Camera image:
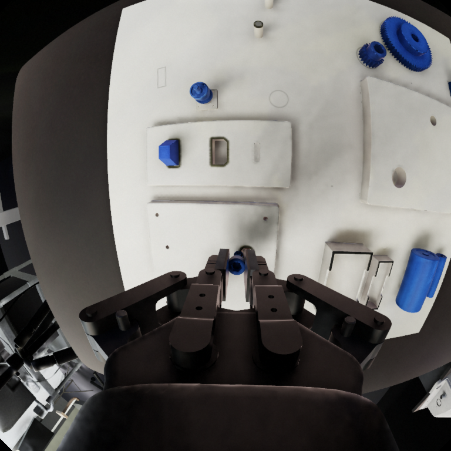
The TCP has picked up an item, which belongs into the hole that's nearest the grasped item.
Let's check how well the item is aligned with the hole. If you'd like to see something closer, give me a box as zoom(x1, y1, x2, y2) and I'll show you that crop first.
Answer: zoom(170, 210, 270, 310)
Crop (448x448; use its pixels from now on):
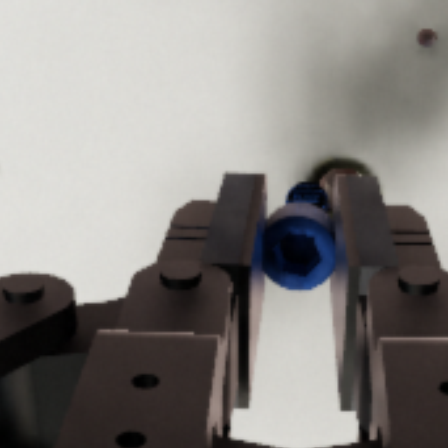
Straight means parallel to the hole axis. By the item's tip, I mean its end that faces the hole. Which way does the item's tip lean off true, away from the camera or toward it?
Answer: Away
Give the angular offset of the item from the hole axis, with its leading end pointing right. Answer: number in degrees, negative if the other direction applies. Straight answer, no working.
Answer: -1
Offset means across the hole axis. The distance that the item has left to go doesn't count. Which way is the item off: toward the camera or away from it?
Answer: Away from the camera, 2.9 mm.
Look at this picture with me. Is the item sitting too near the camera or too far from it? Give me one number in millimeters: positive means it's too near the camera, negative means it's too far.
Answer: -2.9 mm
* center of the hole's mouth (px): (343, 191)
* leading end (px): (307, 201)
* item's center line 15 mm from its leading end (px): (302, 227)
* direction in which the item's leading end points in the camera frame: [0.11, -0.16, 0.98]
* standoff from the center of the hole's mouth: 0.7 mm
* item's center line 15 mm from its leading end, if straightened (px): (299, 236)
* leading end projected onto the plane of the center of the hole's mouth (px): (308, 199)
